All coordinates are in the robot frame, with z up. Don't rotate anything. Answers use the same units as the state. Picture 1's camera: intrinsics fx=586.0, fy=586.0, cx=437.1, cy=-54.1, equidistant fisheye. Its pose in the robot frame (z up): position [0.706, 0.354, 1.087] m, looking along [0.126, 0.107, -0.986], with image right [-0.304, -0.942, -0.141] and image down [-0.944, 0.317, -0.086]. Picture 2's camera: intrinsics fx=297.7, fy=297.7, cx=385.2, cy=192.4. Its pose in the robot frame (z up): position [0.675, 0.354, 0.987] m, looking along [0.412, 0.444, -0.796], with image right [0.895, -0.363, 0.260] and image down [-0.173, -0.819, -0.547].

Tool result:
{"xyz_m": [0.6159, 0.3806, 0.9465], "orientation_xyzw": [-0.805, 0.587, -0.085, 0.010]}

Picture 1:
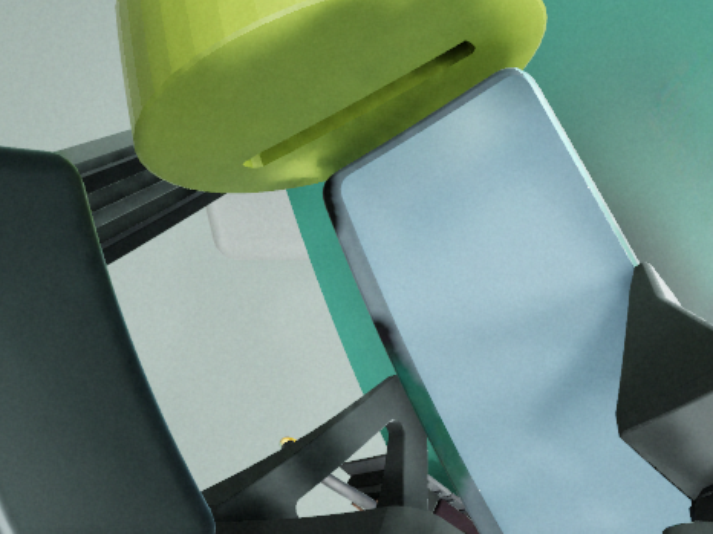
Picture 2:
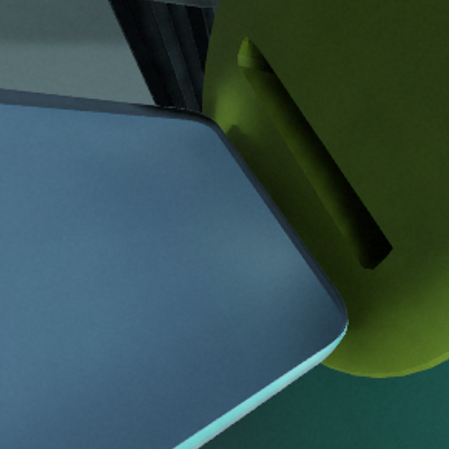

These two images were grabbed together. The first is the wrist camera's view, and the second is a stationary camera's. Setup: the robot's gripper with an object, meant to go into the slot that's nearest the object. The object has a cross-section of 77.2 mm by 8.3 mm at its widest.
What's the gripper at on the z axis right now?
0.9465 m
